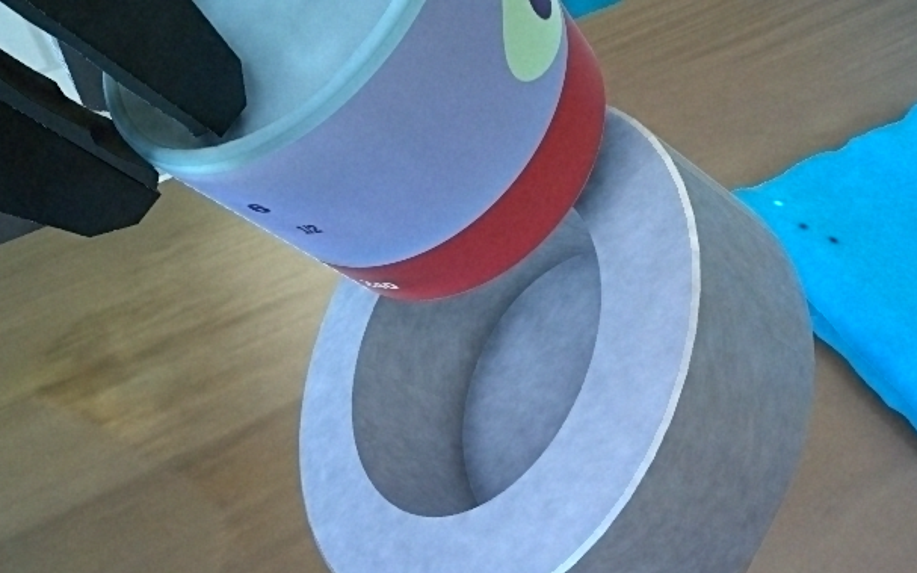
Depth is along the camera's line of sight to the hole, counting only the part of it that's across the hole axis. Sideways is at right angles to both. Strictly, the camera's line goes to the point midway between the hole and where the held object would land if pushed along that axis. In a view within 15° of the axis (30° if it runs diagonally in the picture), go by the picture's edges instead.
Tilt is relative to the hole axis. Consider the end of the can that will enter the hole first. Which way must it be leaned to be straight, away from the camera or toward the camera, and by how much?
Toward the camera, 14°
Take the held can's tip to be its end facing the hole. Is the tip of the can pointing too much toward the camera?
No
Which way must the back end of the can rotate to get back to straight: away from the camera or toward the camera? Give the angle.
Away from the camera, 14°
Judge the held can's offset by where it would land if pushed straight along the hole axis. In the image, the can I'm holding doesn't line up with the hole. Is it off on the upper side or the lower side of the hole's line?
upper
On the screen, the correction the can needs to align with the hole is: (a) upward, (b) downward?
(b) downward
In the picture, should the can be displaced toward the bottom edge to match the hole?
Yes
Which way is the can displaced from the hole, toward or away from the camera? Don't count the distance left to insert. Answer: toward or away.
away
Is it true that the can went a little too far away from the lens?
Yes
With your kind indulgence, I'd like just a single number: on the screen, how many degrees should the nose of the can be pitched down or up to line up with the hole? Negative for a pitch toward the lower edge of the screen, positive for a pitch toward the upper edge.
+6°
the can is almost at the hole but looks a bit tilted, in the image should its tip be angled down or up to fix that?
its tip should be angled up.
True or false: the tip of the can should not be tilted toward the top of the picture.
False
